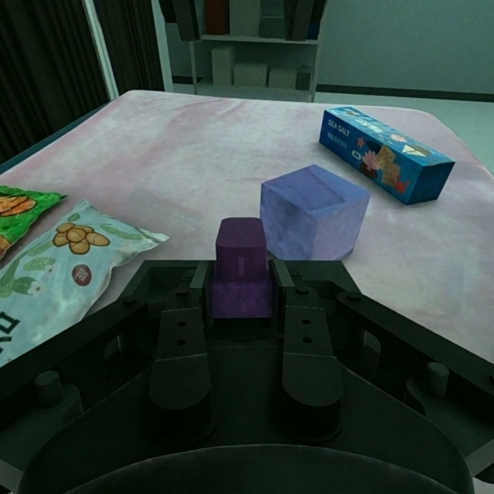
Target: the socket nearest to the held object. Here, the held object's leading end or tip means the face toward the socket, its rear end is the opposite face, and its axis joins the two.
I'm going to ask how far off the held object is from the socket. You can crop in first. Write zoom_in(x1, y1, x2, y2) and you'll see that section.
zoom_in(180, 220, 340, 380)
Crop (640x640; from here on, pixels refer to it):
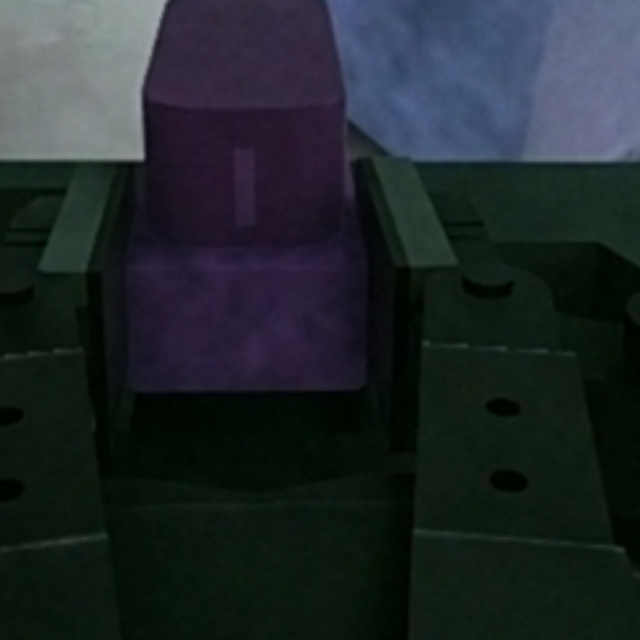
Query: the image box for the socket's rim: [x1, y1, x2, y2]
[105, 187, 377, 432]
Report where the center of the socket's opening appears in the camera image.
(246, 289)
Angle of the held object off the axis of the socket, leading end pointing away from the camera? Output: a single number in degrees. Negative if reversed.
-4
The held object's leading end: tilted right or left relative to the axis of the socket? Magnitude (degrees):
0 degrees
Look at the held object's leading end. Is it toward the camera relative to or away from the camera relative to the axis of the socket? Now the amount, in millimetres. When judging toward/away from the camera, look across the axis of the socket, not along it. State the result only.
toward, 1.8 mm
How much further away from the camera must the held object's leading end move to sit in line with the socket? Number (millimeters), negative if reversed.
1.8
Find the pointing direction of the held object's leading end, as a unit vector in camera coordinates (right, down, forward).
[0.01, 0.94, 0.34]
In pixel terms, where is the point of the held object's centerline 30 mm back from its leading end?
(246, 84)
